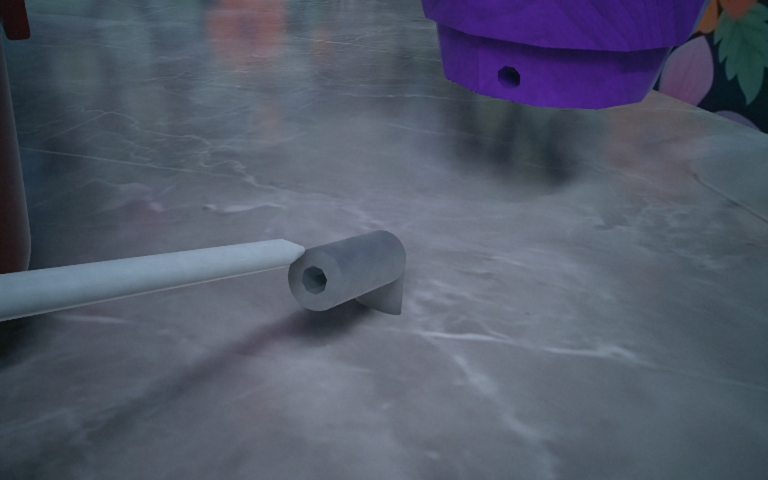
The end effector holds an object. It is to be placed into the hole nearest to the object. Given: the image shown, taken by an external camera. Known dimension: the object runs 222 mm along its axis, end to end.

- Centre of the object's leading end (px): (301, 250)
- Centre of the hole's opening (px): (314, 280)
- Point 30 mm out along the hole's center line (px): (236, 307)
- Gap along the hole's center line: 2.0 mm
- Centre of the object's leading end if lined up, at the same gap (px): (309, 281)
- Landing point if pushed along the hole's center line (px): (306, 248)
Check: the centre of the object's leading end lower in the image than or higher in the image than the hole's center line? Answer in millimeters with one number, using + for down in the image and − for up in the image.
-7.7
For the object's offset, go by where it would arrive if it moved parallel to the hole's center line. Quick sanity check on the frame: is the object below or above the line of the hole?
Above
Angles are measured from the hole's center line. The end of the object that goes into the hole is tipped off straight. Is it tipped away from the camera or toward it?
away
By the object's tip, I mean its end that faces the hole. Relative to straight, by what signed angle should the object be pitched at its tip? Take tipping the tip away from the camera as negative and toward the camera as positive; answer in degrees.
+2°
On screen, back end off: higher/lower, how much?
Higher, 3°
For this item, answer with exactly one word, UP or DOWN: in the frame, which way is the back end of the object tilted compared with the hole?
UP
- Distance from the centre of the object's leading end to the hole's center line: 7.7 mm
